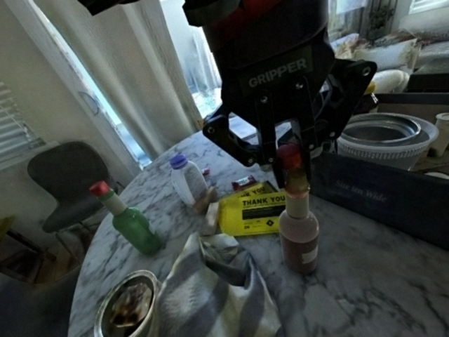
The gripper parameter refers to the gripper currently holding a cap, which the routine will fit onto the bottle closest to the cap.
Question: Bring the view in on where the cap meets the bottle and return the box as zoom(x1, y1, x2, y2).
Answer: zoom(250, 110, 350, 210)
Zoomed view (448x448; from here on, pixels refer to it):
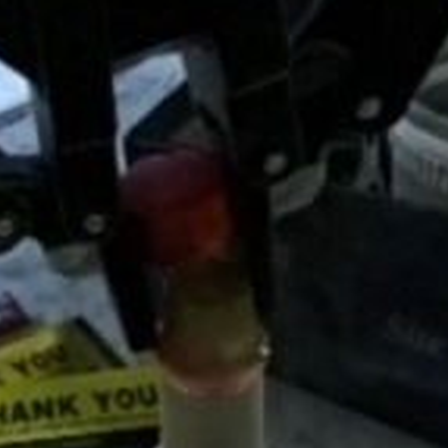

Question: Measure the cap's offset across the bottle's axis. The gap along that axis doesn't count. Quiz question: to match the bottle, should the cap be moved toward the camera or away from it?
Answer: Toward it

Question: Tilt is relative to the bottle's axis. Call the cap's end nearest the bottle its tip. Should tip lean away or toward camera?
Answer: toward

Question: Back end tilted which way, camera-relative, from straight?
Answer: Toward the camera.
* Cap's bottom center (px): [175, 233]
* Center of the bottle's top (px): [206, 281]
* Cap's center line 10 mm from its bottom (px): [168, 199]
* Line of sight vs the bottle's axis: 51°
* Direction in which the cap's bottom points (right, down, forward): [0.37, 0.74, 0.56]
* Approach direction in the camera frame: [0.26, 0.79, 0.55]

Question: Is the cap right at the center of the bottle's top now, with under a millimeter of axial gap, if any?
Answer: No
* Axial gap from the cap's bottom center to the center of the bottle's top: 8.9 mm
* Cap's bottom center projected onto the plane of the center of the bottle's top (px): [177, 264]
